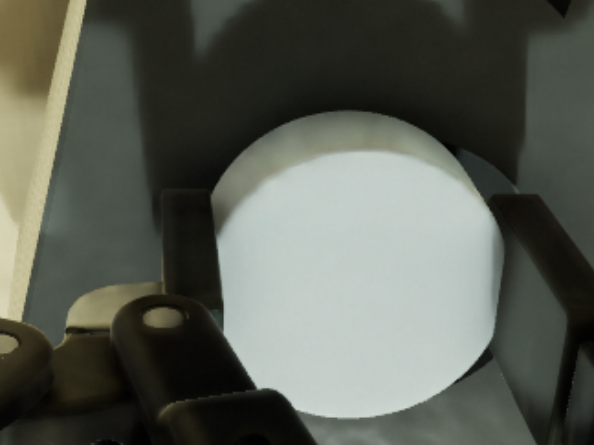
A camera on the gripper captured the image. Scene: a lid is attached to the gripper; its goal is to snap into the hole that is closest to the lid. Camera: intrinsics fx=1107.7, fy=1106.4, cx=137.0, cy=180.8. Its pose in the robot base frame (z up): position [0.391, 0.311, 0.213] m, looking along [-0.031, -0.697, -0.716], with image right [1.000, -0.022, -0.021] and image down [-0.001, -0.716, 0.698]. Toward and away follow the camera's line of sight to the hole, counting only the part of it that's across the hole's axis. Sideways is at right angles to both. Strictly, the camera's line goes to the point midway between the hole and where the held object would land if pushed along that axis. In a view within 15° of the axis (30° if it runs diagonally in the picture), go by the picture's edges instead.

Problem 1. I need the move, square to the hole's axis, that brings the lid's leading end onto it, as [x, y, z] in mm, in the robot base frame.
[8.7, -6.2, 2.4]

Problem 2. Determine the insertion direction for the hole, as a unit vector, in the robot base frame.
[0.00, -0.37, -0.93]

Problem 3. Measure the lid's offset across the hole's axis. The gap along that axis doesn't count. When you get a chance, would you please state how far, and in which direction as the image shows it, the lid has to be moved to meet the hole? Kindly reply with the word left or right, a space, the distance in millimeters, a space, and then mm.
right 6 mm

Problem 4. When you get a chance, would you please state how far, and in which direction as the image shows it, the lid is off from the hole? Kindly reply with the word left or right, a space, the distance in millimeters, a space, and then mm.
left 6 mm

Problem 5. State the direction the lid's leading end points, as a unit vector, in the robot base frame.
[0.01, -0.39, -0.92]

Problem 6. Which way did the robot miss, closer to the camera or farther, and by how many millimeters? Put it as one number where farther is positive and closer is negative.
-9 mm

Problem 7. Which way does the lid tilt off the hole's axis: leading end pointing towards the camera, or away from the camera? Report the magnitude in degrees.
Away, 2°

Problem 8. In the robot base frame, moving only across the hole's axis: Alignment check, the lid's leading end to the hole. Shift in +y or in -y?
-y

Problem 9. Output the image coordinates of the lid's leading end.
x=340, y=242

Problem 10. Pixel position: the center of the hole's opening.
x=390, y=275

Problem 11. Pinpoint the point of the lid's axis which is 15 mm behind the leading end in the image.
x=353, y=285

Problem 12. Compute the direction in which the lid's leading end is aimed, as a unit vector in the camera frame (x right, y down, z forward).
[0.04, -0.36, 0.93]

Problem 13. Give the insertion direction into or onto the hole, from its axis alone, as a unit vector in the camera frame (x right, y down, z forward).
[0.03, -0.39, 0.92]

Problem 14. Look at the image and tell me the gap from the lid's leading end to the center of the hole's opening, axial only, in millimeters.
2 mm

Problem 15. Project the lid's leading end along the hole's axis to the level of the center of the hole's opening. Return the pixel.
x=338, y=238
